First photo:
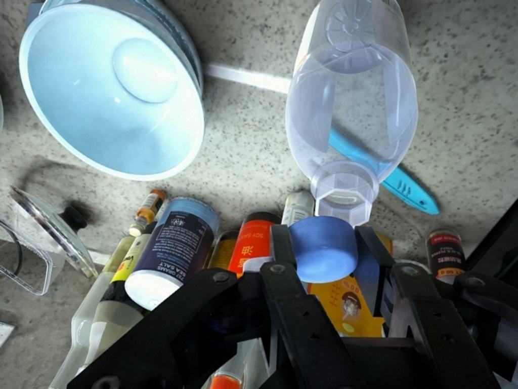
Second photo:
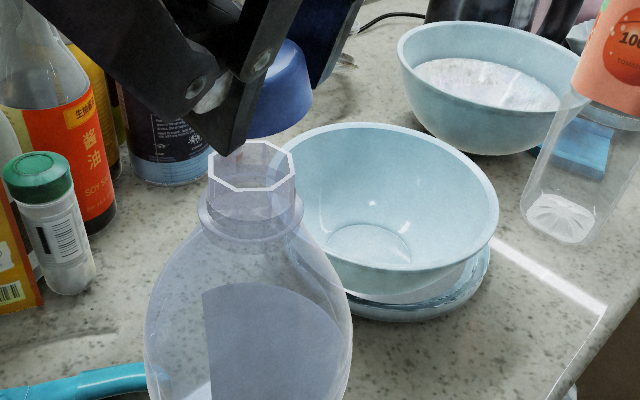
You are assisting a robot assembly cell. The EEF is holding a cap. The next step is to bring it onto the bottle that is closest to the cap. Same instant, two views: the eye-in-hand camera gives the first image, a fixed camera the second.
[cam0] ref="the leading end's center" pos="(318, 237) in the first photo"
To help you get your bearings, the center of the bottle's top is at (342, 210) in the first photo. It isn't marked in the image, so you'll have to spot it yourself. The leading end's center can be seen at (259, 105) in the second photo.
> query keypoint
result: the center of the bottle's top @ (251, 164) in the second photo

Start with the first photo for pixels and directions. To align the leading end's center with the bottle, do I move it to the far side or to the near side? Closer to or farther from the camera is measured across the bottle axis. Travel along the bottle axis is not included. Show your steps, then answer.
The first photo: leading end at (318, 237), bottle at (342, 210)
The second photo: leading end at (259, 105), bottle at (251, 164)
Let g be the gap along the axis, d the offset away from the first photo's camera, and s the offset to the right in the first photo
s ≈ -9.7 mm
In the first photo it looks 12.9 mm out along the axis: 0.69 g + 0.73 d + 0.03 s = 12.9
In the second photo it looks 2.2 mm across the axis (right is positive): -0.77 d - 0.64 s = 2.2
Solving: g = 13.6 mm, d = 5.2 mm
Answer: near side

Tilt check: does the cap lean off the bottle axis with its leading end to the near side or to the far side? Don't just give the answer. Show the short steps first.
If it were straight, the cap would be seen about 48° from end-on
It's seen about 56° from end-on
Its rear end leans 56 - 48 = 8° to the far side, so its leading end points to the near side
Answer: near side

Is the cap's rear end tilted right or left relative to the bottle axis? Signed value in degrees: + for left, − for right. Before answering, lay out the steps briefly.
Leading end at (318, 237)
10 mm back along its center line: (320, 256)
If it were straight, that would be at (316, 254)
The difference has a component of 4.5 px right
At about 2.35 px/mm, that's 4.5 / 2.35 = 1.9 mm
Its rear end leans asin(1.9 / 10) = 11° that way, so its leading end points left
Answer: -11
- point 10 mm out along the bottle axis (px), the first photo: (341, 225)
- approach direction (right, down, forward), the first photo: [0.20, -0.66, 0.73]
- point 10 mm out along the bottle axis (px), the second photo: (251, 135)
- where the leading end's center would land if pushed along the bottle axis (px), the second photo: (258, 143)
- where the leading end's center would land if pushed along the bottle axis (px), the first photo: (320, 216)
